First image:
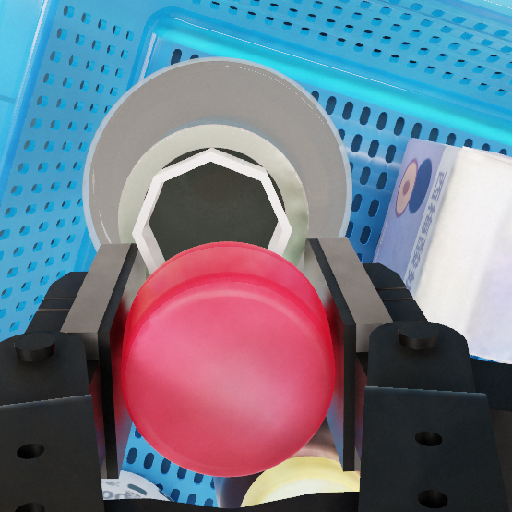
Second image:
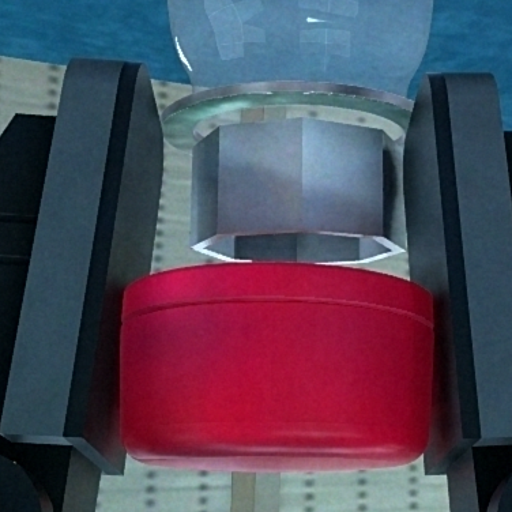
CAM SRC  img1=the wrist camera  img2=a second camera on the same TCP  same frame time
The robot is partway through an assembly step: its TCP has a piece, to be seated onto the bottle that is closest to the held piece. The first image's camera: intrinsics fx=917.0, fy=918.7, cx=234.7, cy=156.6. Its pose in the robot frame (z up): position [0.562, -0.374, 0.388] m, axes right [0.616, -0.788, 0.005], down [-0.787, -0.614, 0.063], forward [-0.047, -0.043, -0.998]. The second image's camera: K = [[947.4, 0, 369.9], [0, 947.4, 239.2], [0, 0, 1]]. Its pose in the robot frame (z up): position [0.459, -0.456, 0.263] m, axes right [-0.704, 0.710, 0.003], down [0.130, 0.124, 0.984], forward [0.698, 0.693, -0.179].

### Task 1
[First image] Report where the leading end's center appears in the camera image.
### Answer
(227, 339)
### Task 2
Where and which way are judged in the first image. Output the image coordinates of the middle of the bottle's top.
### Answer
(211, 231)
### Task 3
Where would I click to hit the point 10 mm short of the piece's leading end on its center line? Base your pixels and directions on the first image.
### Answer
(227, 365)
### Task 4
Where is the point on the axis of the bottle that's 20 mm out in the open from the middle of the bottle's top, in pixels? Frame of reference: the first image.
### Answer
(208, 252)
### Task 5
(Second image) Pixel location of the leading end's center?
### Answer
(280, 300)
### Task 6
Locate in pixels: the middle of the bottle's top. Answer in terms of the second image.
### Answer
(299, 249)
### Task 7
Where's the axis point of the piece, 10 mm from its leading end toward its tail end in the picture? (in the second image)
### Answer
(277, 400)
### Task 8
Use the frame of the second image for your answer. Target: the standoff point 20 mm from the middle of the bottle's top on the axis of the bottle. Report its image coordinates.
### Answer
(297, 422)
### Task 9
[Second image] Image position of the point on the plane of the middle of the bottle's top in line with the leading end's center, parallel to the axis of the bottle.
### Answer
(281, 224)
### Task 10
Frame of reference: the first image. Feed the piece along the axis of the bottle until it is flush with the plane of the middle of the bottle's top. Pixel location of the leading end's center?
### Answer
(227, 326)
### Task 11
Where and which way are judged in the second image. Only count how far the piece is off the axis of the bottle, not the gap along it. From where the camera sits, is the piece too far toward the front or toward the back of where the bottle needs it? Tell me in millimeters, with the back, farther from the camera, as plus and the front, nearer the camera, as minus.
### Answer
-15.3 mm
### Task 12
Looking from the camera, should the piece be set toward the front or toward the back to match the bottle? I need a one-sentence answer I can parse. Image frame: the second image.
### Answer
It should be set toward the back.
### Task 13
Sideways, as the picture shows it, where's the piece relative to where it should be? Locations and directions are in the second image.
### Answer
Too far left
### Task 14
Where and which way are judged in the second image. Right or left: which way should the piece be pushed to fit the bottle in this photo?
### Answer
It should be pushed to the right.
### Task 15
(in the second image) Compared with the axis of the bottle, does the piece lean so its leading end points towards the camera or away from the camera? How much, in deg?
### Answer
6 degrees away
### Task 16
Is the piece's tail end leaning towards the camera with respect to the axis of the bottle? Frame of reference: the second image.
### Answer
Yes
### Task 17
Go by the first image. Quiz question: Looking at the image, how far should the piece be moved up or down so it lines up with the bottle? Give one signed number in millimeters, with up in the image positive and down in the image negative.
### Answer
+15.2 mm
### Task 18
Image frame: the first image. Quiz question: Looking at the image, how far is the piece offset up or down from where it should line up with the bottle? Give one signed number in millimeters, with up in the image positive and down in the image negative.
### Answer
-15.2 mm
